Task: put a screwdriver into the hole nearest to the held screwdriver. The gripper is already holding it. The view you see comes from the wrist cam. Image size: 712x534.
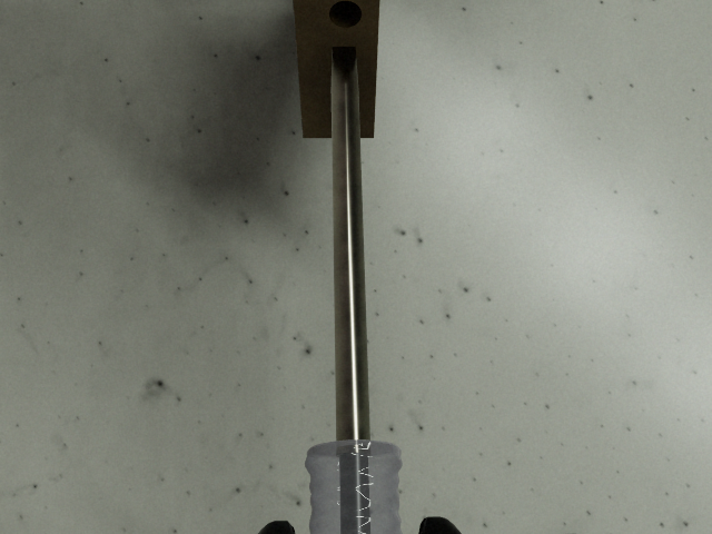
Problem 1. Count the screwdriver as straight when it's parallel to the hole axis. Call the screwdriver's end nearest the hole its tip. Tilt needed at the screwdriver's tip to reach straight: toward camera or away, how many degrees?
Away, 8°
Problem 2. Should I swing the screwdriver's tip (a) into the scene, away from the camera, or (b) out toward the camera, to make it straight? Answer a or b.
a
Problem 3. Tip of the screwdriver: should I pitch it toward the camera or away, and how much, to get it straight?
Away, 8°
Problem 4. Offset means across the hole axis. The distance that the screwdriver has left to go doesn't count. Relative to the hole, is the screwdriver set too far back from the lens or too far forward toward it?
Too far back from the lens, 5.3 mm.
